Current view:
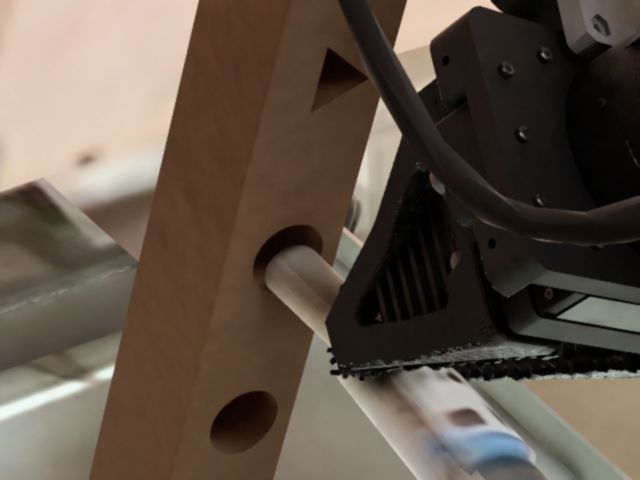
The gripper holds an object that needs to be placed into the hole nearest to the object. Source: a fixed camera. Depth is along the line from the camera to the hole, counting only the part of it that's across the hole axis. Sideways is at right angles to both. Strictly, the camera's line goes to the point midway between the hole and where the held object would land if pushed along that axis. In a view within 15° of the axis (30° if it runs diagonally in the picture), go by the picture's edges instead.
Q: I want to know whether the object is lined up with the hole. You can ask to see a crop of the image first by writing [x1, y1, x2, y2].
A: [210, 170, 370, 330]
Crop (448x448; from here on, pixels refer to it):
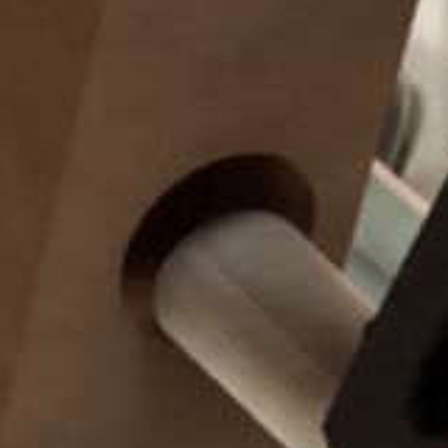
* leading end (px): (228, 277)
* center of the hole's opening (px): (218, 247)
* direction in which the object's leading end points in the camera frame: [-0.45, -0.48, 0.75]
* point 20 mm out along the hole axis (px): (329, 349)
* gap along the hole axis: 0.0028 m
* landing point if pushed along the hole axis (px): (213, 263)
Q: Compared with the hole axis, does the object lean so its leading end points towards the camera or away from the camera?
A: away
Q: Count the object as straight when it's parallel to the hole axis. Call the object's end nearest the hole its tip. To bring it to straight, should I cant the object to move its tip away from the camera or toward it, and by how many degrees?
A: Tip toward the camera, 6°
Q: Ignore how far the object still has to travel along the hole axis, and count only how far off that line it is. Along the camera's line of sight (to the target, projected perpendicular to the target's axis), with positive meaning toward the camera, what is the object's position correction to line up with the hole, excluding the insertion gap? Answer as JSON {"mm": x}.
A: {"mm": 1.0}
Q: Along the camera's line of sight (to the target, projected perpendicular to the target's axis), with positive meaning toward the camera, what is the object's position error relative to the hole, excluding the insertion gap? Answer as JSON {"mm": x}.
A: {"mm": -1.0}
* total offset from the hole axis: 0.0018 m
